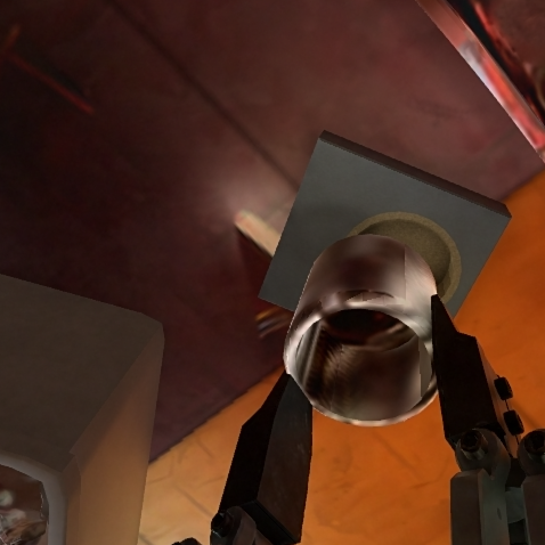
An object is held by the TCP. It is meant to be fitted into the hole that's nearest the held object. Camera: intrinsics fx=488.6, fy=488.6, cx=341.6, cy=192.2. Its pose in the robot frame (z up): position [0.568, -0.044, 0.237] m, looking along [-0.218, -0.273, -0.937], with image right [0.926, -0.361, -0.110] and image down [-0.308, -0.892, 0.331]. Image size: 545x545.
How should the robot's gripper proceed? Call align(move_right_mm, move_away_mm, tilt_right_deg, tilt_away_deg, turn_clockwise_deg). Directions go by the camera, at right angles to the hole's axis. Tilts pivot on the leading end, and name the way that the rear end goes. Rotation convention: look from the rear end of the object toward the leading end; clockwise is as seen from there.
align(11.6, 11.9, 1, 0, 0)

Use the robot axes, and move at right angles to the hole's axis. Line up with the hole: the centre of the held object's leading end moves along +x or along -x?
+x

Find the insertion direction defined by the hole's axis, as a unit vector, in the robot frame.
[0.00, 0.00, -1.00]

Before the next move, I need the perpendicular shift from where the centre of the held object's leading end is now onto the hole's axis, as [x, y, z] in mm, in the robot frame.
[6.3, -15.4, 0.0]

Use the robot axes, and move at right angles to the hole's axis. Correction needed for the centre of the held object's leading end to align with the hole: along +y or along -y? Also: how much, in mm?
15.4 mm -y

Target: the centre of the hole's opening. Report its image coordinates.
x=398, y=268

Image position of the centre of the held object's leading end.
x=371, y=292

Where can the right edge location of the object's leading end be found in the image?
x=436, y=298

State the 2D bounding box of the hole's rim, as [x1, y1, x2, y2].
[344, 218, 453, 315]

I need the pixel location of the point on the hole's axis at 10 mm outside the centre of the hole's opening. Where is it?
x=398, y=278

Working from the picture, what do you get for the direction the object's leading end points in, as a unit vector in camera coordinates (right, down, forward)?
[0.12, -0.33, 0.93]

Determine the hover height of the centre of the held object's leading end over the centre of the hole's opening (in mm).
44.4

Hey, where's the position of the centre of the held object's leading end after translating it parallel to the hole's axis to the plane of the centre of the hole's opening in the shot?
x=375, y=245
